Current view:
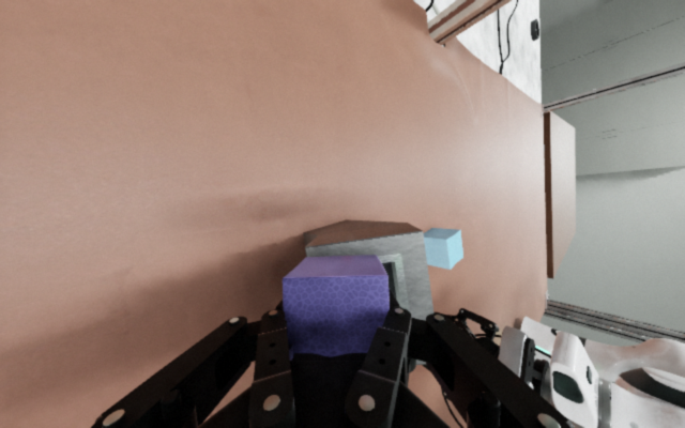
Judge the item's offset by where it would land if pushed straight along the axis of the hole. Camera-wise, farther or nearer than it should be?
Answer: Nearer
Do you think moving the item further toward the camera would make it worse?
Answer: Yes
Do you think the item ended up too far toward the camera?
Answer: Yes
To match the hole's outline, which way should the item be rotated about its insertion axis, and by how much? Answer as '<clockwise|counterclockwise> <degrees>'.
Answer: counterclockwise 6
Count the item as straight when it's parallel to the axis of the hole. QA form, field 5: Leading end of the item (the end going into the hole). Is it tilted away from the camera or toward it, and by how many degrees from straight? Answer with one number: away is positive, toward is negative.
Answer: 5°
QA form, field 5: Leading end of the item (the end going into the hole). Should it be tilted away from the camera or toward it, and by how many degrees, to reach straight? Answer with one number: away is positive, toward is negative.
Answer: -5°
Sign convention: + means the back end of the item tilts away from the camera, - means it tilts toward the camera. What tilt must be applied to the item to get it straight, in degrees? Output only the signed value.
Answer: +5
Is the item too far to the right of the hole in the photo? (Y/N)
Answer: N
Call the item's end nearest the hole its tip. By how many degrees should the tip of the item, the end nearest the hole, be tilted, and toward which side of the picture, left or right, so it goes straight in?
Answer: 2° to the right
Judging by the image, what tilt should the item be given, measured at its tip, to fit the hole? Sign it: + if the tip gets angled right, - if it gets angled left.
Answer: 2°
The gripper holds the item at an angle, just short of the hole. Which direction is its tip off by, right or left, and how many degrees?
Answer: Left, 2 degrees
